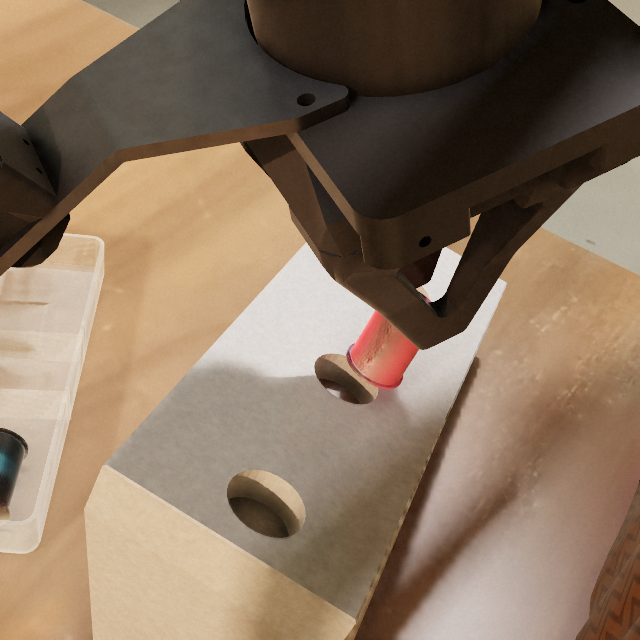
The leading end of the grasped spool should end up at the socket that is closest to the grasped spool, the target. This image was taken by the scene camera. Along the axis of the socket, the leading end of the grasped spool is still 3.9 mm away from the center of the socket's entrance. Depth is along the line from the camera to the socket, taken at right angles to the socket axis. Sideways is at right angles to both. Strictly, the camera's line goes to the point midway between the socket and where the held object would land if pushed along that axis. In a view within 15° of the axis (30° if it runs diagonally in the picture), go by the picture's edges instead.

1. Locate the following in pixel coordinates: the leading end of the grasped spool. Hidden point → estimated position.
x=373, y=367
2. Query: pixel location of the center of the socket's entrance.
x=346, y=378
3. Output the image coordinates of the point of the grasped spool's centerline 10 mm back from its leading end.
x=389, y=342
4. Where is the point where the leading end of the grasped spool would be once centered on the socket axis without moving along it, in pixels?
x=352, y=368
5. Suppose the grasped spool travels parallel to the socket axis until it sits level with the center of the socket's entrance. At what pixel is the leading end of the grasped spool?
x=368, y=377
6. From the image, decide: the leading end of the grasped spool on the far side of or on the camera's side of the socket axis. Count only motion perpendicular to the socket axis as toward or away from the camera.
Far side
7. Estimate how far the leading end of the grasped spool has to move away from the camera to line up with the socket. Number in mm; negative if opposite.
-5.7
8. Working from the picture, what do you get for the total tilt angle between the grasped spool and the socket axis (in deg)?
1°
